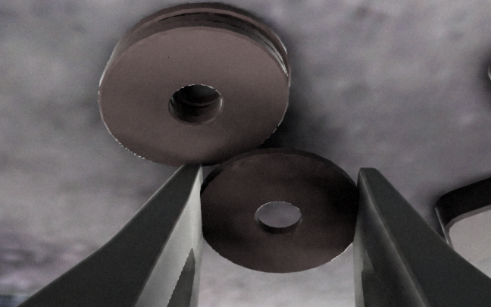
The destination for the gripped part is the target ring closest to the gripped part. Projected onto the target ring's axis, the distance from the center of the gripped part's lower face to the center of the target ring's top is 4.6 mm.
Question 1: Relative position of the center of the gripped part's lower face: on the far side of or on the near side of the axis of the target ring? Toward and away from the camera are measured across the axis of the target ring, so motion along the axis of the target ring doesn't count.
far side
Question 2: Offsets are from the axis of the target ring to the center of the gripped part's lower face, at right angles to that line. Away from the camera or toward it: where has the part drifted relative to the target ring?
Away from it
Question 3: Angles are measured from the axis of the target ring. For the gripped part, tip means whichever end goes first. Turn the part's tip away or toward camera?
toward
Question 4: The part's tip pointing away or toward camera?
away
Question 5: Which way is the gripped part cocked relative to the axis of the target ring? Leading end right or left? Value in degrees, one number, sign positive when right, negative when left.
8.9
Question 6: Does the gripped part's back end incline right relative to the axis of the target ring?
no
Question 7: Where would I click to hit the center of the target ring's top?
(196,105)
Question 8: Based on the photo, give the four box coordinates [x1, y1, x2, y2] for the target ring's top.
[99, 27, 289, 168]
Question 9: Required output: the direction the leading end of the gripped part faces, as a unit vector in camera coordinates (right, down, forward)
[0.02, -0.62, 0.79]
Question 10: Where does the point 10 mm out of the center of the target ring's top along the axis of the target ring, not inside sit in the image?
(200,152)
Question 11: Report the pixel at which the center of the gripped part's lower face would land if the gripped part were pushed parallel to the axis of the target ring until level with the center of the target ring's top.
(275,190)
